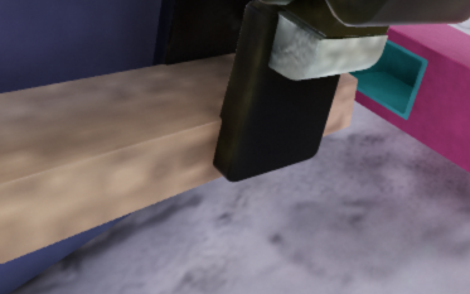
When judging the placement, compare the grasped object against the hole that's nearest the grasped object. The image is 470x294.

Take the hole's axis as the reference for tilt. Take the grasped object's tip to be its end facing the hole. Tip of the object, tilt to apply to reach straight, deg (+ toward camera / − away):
-10°
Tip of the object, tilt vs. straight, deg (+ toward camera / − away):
10°
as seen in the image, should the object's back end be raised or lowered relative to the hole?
it should be raised.
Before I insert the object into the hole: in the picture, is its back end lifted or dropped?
Dropped
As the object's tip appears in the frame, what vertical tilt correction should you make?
Tip tilted down
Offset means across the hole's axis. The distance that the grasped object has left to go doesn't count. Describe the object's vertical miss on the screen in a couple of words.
Too far down
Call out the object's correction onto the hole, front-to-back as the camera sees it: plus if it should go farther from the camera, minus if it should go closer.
-1.8 mm
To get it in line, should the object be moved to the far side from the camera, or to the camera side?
To the camera side, 1.8 mm.
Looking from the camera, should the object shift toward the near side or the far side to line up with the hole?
Near side
